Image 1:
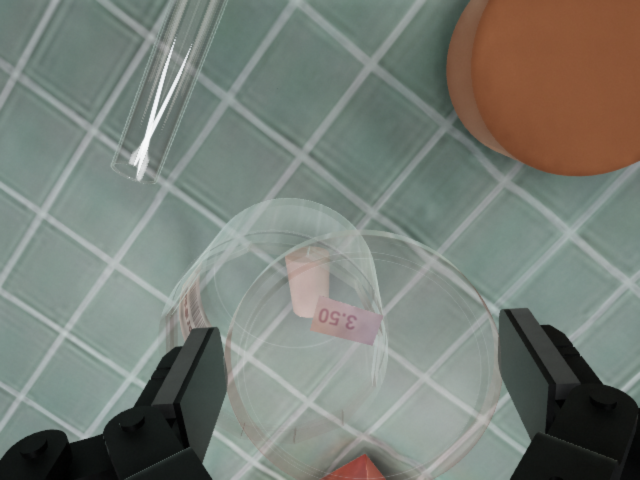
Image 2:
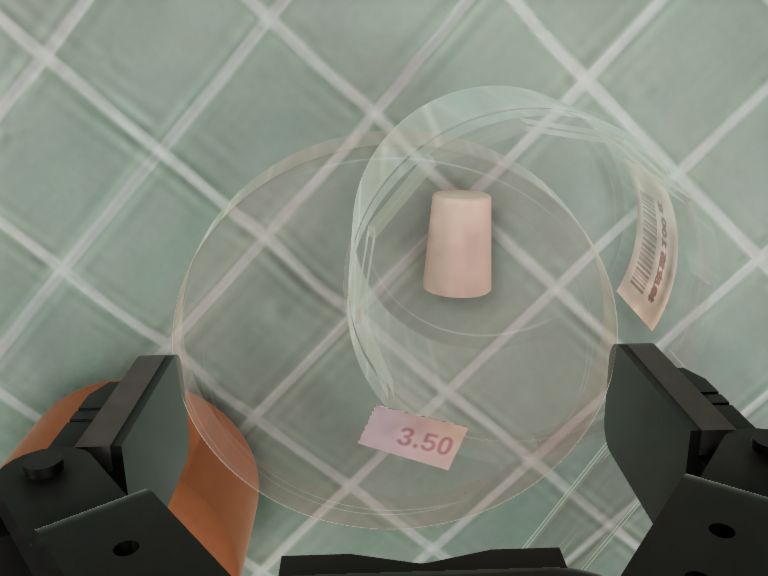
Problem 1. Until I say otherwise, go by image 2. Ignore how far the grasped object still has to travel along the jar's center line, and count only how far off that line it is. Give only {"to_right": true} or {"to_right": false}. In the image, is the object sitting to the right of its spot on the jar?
{"to_right": false}
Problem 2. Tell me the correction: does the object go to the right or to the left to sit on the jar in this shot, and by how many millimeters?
To the right, 29 millimeters
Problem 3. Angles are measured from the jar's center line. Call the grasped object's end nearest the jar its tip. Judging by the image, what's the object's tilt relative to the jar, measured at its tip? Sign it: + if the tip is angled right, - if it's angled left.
2°
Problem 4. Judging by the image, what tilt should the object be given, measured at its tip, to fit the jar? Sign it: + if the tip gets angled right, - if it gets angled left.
-2°
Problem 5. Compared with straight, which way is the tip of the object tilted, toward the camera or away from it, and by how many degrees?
Toward the camera, 6°
